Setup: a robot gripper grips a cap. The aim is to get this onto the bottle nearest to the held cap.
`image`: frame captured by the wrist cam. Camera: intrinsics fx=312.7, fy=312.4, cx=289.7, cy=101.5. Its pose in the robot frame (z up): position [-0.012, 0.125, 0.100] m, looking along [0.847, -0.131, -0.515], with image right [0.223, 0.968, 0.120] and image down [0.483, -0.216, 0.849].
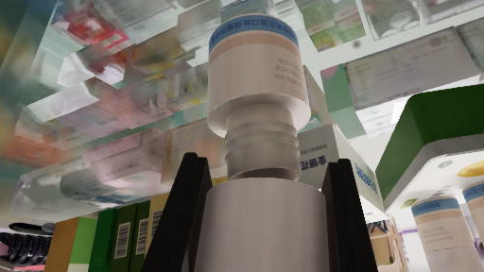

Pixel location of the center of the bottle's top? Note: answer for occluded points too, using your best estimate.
[264, 179]
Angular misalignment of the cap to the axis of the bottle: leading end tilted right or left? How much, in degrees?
8° right
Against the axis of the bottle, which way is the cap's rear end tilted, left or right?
Left
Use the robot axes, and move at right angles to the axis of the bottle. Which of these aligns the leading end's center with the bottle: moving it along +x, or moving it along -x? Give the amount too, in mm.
0.1 mm -x
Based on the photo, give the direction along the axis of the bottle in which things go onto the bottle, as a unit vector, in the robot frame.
[0.00, 0.00, -1.00]
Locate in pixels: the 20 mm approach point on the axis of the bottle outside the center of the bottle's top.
[269, 240]
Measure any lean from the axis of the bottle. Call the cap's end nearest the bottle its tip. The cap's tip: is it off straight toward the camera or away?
Away, by 4°.
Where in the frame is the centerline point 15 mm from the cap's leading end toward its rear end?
[264, 246]
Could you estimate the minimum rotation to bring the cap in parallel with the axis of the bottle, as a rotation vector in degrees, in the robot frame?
[-6, 6, 0]
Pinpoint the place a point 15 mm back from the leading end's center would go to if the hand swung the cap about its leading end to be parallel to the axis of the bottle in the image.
[270, 246]
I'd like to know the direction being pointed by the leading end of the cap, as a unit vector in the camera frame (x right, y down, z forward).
[0.01, -0.82, 0.58]
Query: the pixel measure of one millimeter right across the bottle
2.8
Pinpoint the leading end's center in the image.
[266, 199]
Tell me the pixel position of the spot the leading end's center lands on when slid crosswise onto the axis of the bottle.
[266, 199]
